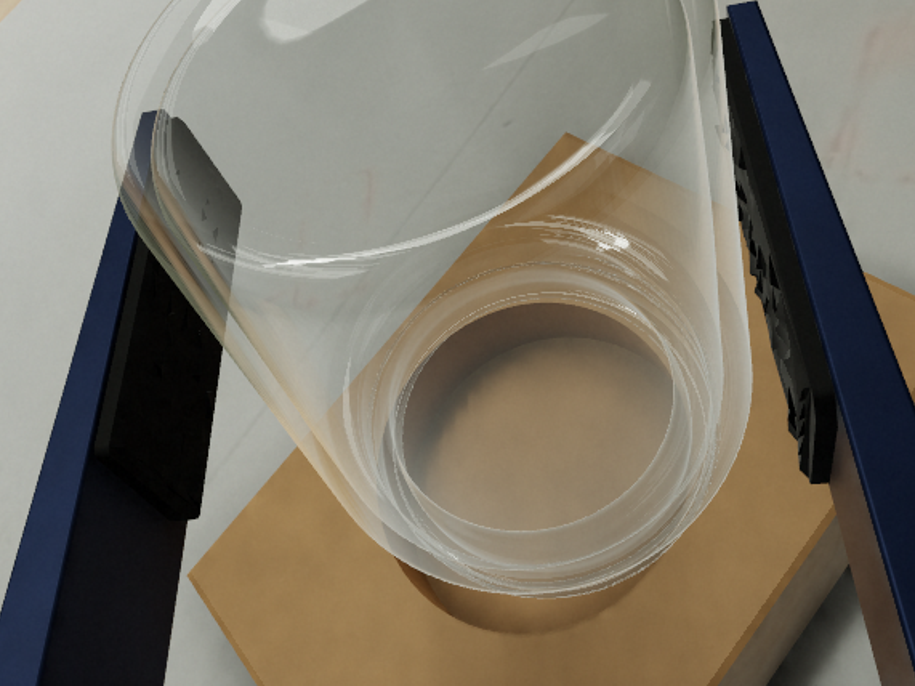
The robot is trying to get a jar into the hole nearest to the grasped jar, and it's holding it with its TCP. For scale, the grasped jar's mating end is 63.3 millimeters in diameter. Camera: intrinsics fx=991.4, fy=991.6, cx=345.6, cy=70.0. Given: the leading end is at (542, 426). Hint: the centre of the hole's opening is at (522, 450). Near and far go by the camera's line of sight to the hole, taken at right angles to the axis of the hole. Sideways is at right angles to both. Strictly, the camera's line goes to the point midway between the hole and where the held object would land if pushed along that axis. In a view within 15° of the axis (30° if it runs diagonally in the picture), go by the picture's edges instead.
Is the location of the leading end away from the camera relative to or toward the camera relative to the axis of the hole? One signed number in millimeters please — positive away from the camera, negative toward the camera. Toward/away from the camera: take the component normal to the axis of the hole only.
-6.6
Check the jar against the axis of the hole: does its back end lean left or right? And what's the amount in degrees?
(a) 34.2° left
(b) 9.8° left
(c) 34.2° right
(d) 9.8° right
d
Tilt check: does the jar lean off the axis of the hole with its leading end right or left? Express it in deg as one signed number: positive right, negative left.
-9.8
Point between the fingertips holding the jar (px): (446, 122)
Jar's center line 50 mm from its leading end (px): (483, 272)
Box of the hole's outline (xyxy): [376, 302, 690, 634]
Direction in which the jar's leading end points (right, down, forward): [0.31, 0.70, 0.64]
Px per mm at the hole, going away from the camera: 4.7
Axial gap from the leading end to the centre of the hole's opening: 12.4 mm
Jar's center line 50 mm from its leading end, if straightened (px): (425, 291)
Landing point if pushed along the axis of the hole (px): (565, 453)
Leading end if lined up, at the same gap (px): (498, 424)
